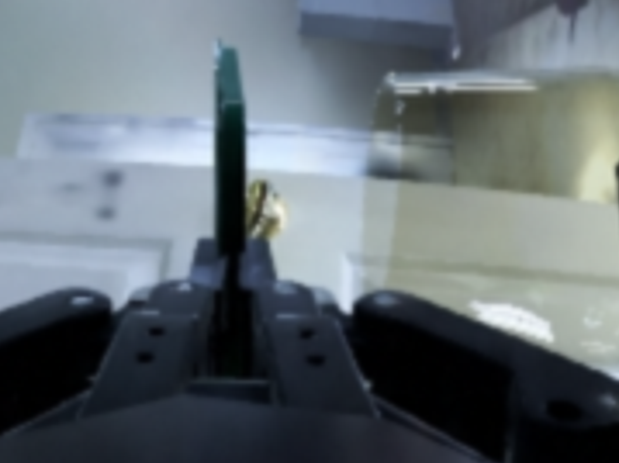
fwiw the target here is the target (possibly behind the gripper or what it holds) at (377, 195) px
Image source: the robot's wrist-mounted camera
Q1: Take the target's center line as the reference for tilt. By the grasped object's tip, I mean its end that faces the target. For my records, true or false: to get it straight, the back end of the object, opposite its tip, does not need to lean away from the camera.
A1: False

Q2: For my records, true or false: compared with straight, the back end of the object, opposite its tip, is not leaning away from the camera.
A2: True

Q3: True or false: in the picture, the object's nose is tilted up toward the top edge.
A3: True

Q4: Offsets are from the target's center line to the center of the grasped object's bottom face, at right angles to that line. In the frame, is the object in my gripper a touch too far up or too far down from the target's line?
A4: down
